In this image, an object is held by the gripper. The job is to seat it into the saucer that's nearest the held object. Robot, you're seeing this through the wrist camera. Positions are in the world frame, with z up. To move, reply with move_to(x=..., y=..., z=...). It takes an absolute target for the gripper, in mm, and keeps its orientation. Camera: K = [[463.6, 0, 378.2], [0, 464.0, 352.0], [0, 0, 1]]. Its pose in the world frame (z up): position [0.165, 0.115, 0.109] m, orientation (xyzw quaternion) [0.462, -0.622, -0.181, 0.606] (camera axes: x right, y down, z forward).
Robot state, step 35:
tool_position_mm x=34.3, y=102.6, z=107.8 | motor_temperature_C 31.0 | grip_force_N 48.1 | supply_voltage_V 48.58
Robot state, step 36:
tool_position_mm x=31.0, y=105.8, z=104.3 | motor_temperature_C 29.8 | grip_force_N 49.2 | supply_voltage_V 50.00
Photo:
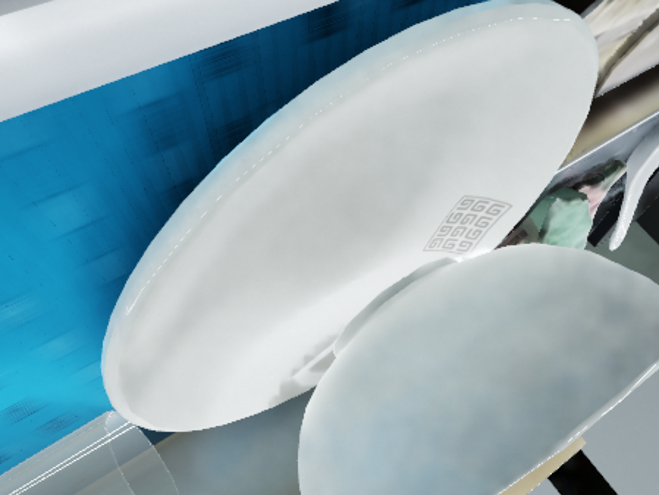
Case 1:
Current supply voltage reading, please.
50.00 V

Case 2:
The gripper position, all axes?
x=31.0, y=105.8, z=104.3

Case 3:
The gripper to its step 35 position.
move_to(x=34.3, y=102.6, z=107.8)
